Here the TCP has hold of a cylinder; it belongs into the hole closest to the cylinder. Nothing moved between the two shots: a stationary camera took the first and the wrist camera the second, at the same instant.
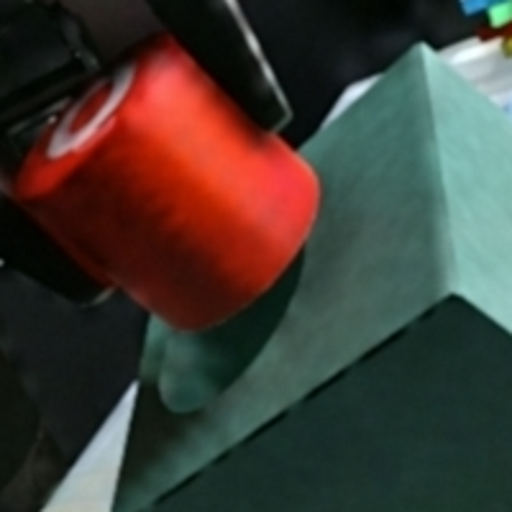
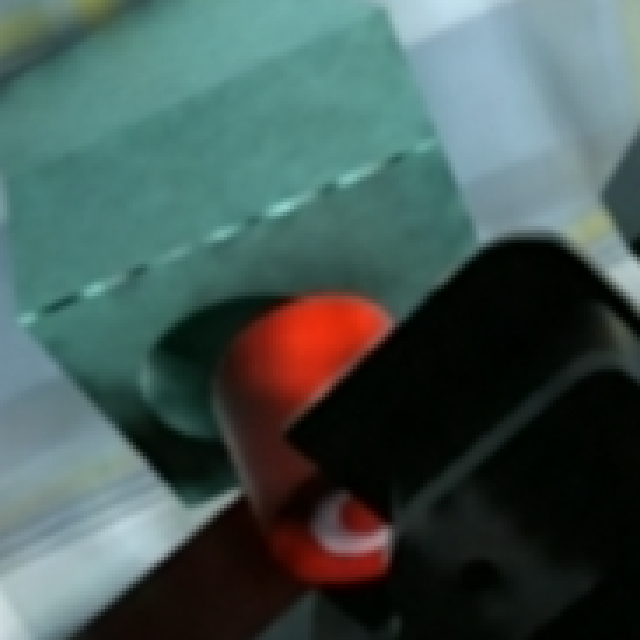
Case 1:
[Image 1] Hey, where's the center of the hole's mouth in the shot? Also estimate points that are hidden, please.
[229, 310]
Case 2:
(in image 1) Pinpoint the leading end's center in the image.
[238, 247]
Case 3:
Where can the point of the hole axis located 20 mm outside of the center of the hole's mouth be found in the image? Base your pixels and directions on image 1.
[119, 235]
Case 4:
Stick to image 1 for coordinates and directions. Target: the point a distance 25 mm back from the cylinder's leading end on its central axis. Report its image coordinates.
[111, 130]
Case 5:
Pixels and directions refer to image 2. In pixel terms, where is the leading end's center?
[306, 372]
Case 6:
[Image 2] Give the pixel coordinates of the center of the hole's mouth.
[248, 371]
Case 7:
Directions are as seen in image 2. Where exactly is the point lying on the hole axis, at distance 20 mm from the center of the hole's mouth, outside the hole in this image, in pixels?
[272, 472]
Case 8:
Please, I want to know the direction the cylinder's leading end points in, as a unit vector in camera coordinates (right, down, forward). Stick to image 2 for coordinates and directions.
[-0.34, -0.72, 0.60]
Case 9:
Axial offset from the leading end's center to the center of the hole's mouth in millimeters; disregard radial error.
6.0 mm
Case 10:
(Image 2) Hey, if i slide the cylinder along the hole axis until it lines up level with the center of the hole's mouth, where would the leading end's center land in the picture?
[299, 343]
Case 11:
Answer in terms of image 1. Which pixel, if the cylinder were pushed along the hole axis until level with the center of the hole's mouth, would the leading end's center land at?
[271, 270]
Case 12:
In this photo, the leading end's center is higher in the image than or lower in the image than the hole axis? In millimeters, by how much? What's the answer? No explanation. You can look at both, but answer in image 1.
Higher, 8.1 mm
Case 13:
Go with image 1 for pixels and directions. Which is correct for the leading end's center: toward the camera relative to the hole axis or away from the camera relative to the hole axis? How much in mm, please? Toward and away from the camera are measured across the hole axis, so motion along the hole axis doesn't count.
Toward, 4.2 mm
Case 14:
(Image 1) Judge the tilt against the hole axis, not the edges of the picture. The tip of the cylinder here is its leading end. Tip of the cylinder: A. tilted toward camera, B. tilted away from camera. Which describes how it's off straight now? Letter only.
B
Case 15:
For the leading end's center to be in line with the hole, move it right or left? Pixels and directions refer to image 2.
Left
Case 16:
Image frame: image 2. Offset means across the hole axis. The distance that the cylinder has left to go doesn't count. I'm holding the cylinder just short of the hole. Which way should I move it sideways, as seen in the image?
Left.
